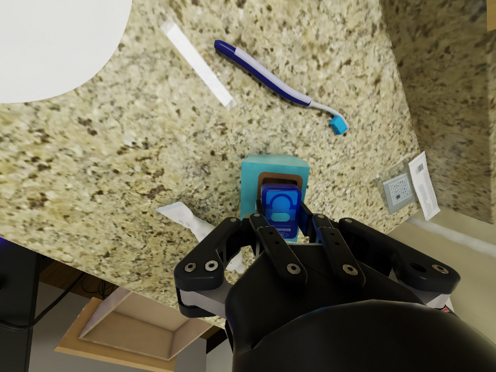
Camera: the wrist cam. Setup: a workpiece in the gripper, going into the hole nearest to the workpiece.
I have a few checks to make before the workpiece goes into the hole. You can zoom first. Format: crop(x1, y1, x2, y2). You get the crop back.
crop(230, 140, 330, 240)
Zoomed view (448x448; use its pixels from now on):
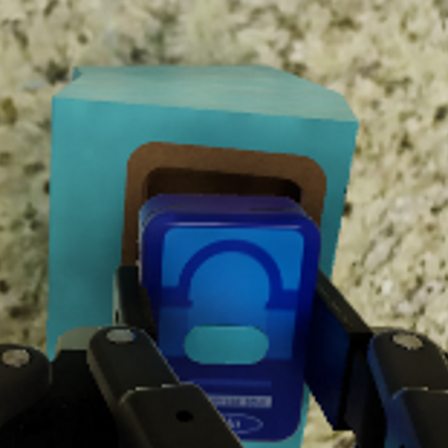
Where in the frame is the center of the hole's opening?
(212, 278)
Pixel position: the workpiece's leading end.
(213, 301)
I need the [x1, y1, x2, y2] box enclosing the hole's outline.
[130, 164, 308, 384]
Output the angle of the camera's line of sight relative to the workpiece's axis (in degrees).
26°
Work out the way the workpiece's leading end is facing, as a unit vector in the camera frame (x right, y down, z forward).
[0.04, -0.29, 0.96]
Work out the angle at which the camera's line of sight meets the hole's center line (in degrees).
26°
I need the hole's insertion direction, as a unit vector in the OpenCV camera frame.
[0.23, -0.33, 0.91]
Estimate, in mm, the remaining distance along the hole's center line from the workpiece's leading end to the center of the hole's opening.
7 mm
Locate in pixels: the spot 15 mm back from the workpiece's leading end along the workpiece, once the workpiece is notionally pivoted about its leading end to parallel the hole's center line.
(209, 331)
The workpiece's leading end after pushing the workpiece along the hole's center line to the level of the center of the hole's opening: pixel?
(215, 288)
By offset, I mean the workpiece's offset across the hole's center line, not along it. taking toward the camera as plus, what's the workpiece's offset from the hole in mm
-3 mm
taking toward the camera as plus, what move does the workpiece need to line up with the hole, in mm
+3 mm
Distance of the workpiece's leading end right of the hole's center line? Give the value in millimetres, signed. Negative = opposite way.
1
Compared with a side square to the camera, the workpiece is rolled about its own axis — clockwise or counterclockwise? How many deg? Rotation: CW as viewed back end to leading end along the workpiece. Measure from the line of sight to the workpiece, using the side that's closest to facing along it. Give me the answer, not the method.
clockwise, 21°
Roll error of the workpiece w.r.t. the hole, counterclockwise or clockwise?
counterclockwise
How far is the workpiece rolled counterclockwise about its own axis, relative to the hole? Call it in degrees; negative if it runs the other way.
2
